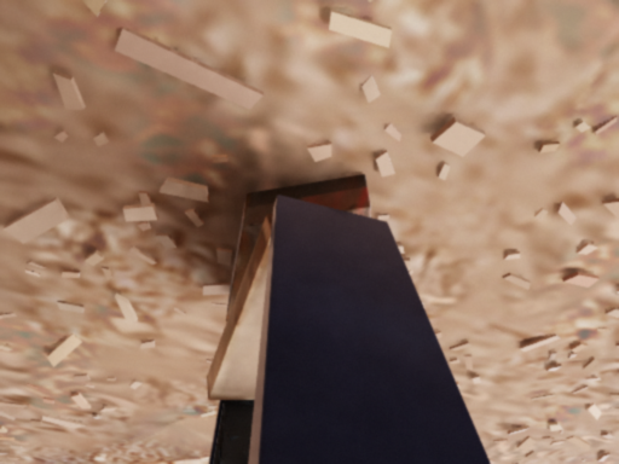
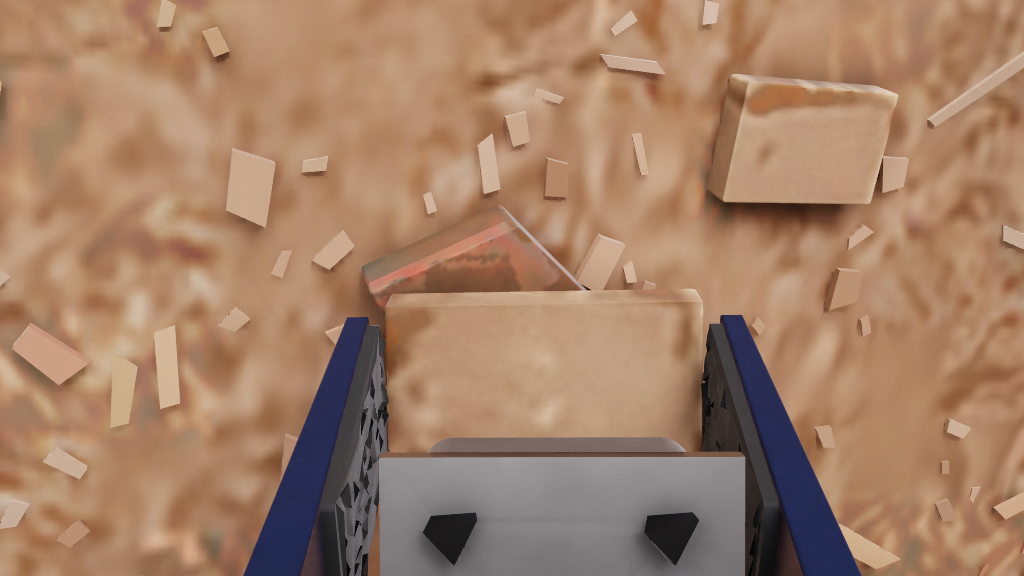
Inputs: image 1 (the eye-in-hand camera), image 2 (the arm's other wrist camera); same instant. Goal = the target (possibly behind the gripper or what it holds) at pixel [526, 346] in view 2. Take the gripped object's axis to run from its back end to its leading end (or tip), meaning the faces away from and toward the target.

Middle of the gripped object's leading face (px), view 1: [286, 307]
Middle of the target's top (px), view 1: [288, 268]
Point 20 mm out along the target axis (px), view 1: [287, 326]
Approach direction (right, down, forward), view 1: [-0.02, -0.70, 0.71]
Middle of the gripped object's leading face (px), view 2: [543, 382]
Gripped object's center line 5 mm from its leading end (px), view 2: [543, 392]
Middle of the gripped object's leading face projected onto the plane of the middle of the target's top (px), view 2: [523, 349]
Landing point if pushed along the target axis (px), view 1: [287, 266]
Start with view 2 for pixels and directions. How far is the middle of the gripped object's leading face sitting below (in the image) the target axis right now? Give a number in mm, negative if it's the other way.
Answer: 0.6
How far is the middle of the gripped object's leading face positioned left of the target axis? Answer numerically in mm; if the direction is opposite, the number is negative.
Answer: 0.7
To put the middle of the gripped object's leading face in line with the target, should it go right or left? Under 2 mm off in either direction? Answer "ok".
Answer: ok
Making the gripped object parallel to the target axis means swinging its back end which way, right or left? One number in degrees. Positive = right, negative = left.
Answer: 15
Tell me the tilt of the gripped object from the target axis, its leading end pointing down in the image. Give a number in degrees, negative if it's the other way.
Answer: 7
